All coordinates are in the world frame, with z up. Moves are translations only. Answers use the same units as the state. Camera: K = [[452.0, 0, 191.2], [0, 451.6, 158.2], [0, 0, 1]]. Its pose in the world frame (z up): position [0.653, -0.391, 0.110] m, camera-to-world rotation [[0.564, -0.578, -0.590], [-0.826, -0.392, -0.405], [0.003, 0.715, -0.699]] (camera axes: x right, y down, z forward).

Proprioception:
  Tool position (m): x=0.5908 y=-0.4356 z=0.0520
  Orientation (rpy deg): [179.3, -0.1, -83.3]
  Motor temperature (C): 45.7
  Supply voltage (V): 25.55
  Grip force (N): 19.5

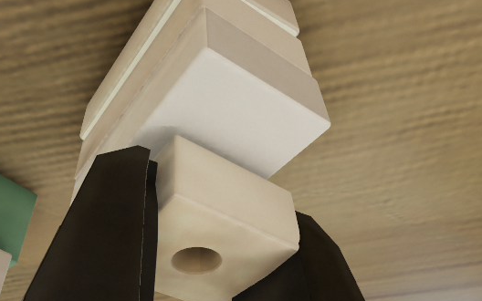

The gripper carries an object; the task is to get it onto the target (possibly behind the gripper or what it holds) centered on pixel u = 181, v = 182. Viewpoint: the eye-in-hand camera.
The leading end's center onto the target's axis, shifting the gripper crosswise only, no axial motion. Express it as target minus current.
x=0.0015 y=0.0046 z=0.0000

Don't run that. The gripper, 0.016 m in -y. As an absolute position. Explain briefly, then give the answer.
Now at x=0.5908 y=-0.4356 z=0.0520
Move by x=0.0000 y=-0.0160 z=0.0000
x: 0.5908 + 0.0000 = 0.5908
y: -0.4356 - 0.0160 = -0.4516
z: 0.0520 + 0.0000 = 0.0520
Answer: x=0.5908 y=-0.4516 z=0.0520
